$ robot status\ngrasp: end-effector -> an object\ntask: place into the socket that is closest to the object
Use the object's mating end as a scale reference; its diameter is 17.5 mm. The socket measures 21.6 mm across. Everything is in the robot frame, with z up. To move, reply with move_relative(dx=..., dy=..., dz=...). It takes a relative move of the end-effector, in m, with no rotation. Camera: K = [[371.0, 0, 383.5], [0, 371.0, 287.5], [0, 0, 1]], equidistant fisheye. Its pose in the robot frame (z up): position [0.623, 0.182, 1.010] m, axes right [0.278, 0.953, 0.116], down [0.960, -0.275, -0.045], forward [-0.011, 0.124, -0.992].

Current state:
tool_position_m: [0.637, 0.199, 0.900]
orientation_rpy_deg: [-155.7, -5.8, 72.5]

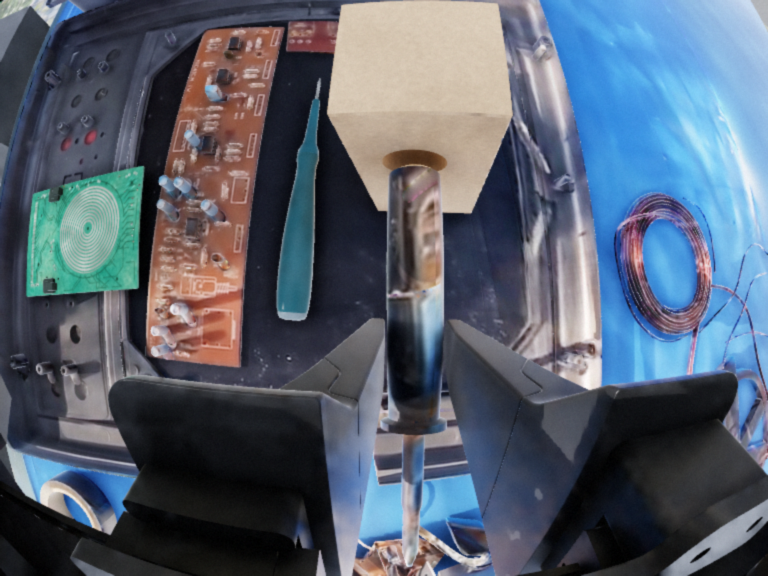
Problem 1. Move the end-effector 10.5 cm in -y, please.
move_relative(dx=0.000, dy=-0.105, dz=0.000)

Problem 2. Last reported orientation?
[-155.7, -5.8, 72.5]
